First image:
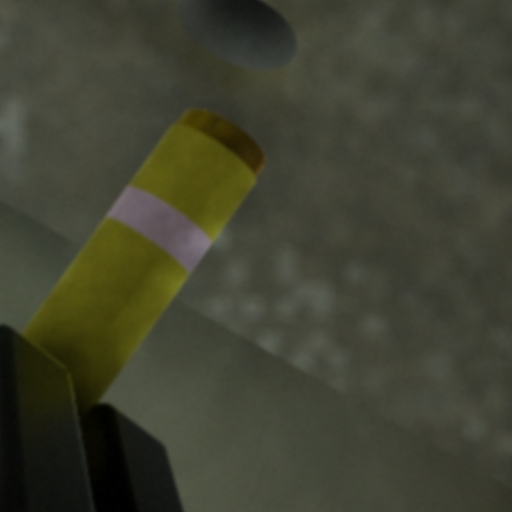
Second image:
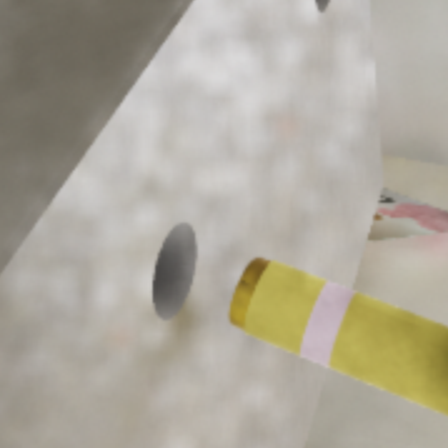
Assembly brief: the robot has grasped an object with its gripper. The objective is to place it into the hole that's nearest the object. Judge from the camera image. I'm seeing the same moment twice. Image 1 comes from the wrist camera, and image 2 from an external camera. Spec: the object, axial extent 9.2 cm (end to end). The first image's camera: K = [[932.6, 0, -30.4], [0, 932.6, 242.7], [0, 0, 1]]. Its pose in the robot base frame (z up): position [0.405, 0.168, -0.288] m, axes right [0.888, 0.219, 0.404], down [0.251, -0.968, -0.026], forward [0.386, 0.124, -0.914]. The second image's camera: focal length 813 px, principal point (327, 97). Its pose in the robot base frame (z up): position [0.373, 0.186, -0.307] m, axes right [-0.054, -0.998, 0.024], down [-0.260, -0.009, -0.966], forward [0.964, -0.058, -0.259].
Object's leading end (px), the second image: (242, 289)
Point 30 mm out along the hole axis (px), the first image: (42, 375)
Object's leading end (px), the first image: (227, 133)
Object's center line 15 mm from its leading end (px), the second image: (378, 342)
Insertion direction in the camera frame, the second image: [-0.96, -0.09, 0.27]
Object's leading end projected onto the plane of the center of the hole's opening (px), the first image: (250, 90)
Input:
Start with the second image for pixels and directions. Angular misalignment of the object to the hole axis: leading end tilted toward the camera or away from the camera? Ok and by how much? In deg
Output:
Toward, 6 degrees
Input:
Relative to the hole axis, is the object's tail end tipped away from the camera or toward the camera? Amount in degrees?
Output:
Away, 6 degrees
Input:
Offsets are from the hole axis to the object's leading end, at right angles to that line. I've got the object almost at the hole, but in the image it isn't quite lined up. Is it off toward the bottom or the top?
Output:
bottom
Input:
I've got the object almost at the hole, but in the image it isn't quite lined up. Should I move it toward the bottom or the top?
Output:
top
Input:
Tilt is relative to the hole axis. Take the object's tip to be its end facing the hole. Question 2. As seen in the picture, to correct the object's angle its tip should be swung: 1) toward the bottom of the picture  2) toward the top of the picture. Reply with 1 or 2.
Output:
1
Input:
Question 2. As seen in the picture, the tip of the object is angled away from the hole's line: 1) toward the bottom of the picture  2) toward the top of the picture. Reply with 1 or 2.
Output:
2
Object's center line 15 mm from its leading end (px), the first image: (118, 284)
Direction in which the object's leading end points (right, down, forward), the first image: [0.59, -0.81, 0.05]
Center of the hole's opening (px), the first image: (235, 29)
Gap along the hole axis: 4 mm
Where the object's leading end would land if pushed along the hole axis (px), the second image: (203, 282)
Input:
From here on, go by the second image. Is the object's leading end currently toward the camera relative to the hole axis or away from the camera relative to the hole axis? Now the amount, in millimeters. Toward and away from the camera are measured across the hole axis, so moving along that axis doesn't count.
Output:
Away, 8 mm
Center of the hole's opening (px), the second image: (175, 270)
